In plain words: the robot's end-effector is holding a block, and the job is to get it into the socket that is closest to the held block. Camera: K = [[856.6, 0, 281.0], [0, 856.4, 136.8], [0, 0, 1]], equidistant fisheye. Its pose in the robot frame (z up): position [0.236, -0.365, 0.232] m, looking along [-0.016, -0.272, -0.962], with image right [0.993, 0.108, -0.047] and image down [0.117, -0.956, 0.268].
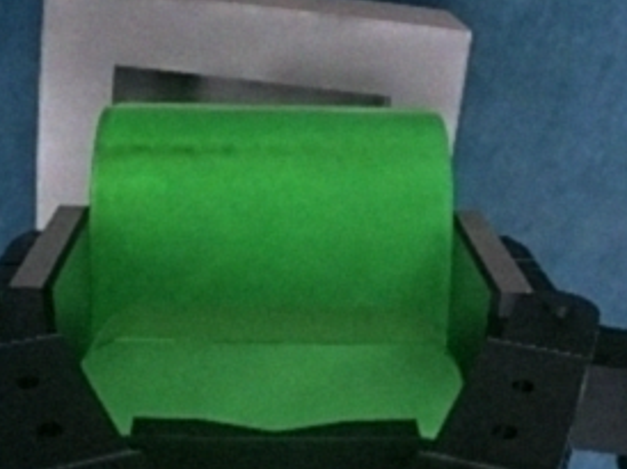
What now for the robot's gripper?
Tilt the block's back end 11° to the far side, pivoting on its leading end. Roll it 5° clockwise, as seen from its back end. Shift the block 8.6 mm left and 2.6 mm to the far side. Then guide it straight in.
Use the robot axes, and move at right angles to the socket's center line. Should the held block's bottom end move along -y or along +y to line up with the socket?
-y
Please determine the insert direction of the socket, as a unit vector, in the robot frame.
[0.00, 0.00, -1.00]
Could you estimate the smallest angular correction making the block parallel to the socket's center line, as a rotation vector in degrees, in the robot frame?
[11, -3, 0]
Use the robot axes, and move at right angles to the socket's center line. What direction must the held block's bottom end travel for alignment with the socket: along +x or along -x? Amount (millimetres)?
-x, 8.8 mm
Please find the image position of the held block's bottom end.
(268, 252)
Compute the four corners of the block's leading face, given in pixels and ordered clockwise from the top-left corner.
(121, 102), (420, 107), (407, 390), (124, 386)
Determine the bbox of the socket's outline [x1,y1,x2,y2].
[102, 64, 391, 344]
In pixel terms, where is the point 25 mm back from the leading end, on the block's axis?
(269, 282)
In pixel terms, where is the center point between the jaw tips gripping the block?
(268, 261)
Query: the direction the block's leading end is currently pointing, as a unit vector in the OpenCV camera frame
[-0.02, -0.08, 1.00]
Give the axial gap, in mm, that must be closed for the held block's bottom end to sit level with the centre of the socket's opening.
26.4 mm
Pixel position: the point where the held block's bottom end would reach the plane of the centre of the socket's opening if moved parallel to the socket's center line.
(275, 209)
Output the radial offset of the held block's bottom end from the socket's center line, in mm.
8.9 mm
